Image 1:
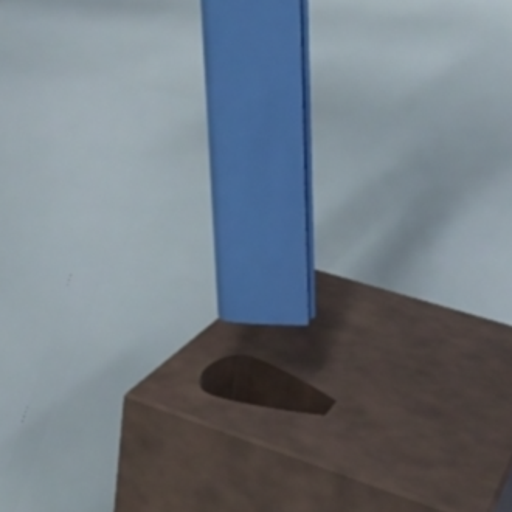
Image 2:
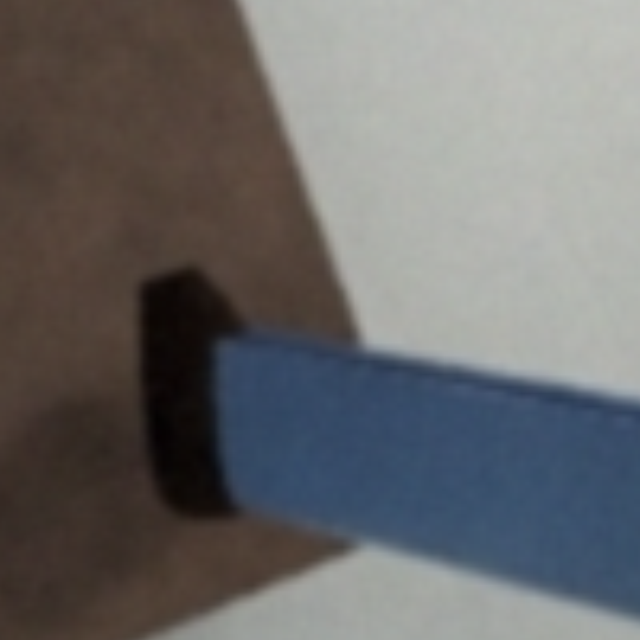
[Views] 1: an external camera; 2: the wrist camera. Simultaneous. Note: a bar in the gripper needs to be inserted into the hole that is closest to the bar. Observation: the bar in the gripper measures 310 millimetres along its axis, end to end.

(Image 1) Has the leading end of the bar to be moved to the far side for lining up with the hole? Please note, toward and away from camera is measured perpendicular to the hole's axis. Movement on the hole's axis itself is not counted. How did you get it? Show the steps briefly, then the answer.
Image 1: leading end at (265, 313), hole at (267, 386)
Image 2: leading end at (259, 421), hole at (212, 393)
Let g be the gap along the axis, d the offset away from image 1's camera, and s the offset to the right in image 1
s ≈ -1.5 mm
In image 1 it looks 9.2 mm out along the axis: 0.87 g + 0.49 d = 9.2
In image 2 it looks 3.0 mm out along the axis: 0.35 g - 0.75 d - 0.56 s = 3.0
Solving: g = 9.7 mm, d = 1.6 mm
Answer: No
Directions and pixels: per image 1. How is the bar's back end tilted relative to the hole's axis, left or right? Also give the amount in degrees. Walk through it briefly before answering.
Leading end at (265, 313)
30 mm back along its center line: (256, 87)
If it were straight, that would be at (295, 90)
The difference has a component of 38.9 px left
At about 8.29 px/mm, that's 38.9 / 8.29 = 4.7 mm
Its back end leans asin(4.7 / 30) = 9° that way, so its leading end points right
Answer: 9 degrees left
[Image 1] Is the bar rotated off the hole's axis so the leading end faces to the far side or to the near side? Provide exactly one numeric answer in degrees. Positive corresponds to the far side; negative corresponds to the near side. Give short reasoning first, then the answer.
If it were straight, the bar would be seen about 64° from end-on
It's seen about 65° from end-on
Its back end leans 65 - 64 = 1° to the far side, so its leading end points to the near side
Answer: -1
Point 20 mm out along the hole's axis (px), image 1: (286, 247)
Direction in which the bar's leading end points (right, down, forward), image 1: [0.05, 0.94, 0.33]
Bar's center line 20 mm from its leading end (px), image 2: (400, 454)
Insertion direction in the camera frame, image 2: [-0.47, -0.05, 0.88]
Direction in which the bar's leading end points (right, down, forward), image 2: [-0.55, -0.17, 0.82]
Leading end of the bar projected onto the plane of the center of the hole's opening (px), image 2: (210, 423)
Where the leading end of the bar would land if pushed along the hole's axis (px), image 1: (256, 379)
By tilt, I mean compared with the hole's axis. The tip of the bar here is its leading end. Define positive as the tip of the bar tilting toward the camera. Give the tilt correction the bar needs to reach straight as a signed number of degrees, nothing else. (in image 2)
-5
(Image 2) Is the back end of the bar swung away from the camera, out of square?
Yes
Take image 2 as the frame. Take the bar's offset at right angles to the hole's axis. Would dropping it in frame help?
No
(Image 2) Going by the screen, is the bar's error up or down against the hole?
The error is down on the screen.
